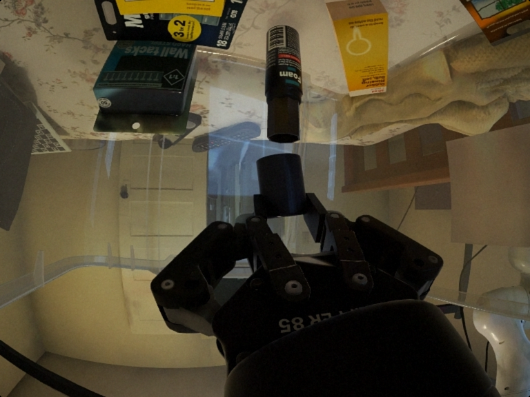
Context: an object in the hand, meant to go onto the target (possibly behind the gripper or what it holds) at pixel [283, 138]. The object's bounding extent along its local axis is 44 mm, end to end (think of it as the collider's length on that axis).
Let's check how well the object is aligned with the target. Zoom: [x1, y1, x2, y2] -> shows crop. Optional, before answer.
[210, 80, 360, 230]
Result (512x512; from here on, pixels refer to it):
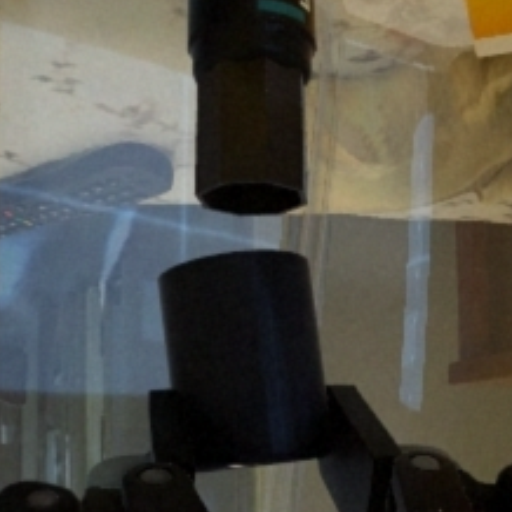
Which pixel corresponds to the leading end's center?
(233, 271)
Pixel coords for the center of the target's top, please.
(252, 199)
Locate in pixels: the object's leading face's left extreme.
(157, 281)
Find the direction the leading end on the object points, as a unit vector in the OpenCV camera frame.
[-0.12, -0.99, 0.08]
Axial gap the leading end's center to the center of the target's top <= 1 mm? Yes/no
No
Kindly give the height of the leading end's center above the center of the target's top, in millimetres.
22 mm
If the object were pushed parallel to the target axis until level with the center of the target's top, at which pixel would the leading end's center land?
(233, 180)
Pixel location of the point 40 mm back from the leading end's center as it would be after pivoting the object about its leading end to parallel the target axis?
(230, 449)
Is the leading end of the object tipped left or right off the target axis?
Left
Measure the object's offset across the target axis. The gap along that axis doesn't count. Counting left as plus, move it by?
-4 mm
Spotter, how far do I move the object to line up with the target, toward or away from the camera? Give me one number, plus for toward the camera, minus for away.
-14 mm
